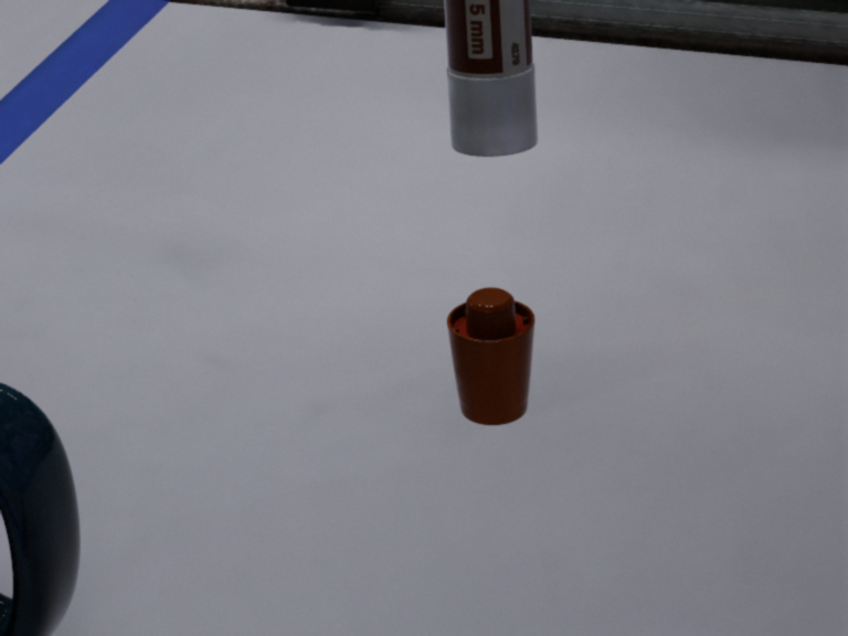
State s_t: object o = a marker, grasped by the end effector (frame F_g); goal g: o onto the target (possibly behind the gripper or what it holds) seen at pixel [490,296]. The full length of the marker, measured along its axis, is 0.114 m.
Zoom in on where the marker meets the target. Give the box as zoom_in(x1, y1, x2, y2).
zoom_in(240, 0, 700, 460)
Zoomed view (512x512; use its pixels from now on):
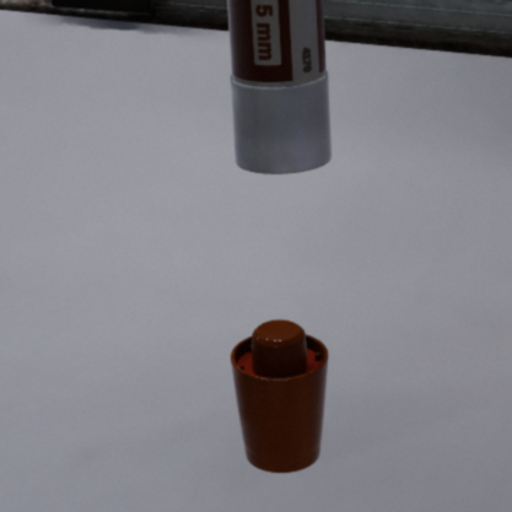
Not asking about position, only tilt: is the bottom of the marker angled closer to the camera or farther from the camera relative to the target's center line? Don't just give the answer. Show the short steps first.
If it were straight, the marker would be seen about 64° from end-on
It's seen about 72° from end-on
Its rear end leans 72 - 64 = 8° farther from the camera, so its bottom points closer to the camera
=> closer
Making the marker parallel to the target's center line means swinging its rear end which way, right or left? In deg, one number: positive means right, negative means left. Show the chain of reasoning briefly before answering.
Bottom at [283, 160]
20 mm back along its center line: [277, 55]
If it were straight, that would be at [280, 61]
The difference has a component of 2.2 px left
At about 5.48 px/mm, that's 2.2 / 5.48 = 0.4 mm
Its rear end leans asin(0.4 / 20) = 1° that way, so its bottom points right
=> 1
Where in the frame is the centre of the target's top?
[278, 330]
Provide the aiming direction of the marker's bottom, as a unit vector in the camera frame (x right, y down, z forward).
[0.06, 0.93, 0.36]
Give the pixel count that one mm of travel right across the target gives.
5.2
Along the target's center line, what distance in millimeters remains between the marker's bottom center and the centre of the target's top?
36.1 mm
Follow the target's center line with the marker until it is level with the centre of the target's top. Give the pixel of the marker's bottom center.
[289, 329]
